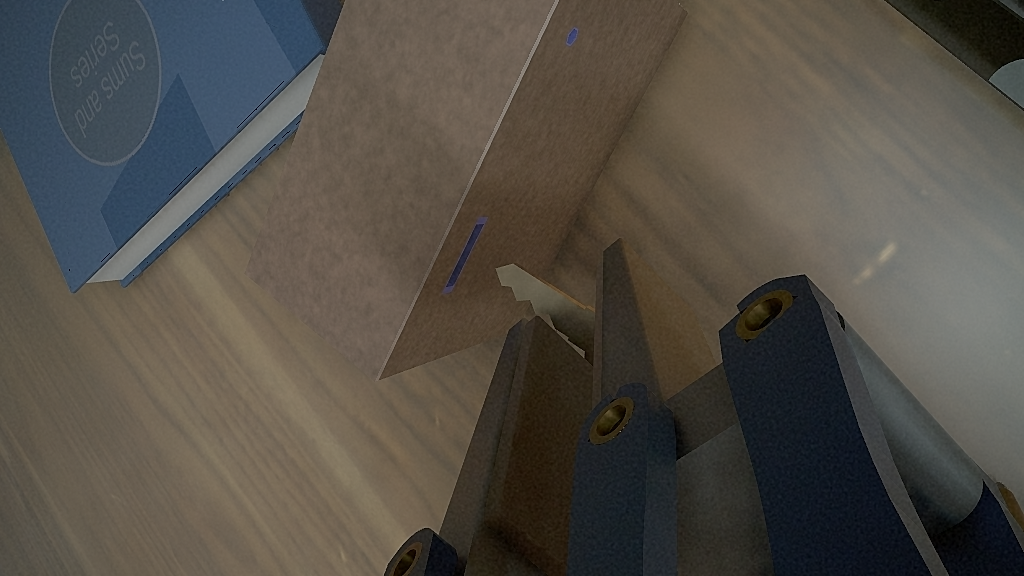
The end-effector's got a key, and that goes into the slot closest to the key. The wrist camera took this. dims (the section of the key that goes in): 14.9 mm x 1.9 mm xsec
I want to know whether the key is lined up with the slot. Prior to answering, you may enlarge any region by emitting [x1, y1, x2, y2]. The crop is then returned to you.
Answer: [410, 140, 640, 370]
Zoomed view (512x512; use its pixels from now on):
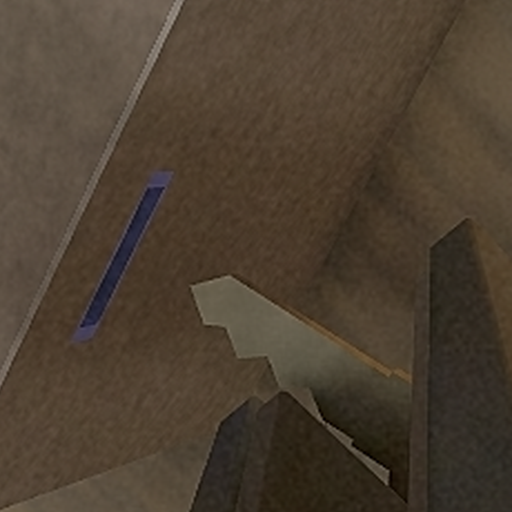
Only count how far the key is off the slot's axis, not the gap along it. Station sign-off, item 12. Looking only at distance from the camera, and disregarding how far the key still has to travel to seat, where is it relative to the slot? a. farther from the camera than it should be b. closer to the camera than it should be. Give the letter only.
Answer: b
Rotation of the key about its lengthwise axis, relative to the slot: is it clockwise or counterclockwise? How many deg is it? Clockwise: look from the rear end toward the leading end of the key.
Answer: clockwise, 1°
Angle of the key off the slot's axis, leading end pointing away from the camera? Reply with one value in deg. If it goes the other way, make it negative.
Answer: -4
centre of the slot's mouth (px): [121, 258]
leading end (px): [195, 283]
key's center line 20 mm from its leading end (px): [366, 398]
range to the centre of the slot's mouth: 15.2 cm
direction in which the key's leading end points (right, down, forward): [-0.80, -0.54, 0.27]
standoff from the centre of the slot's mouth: 10 mm
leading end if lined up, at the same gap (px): [194, 308]
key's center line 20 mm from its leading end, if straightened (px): [362, 399]
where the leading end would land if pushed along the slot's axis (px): [120, 231]
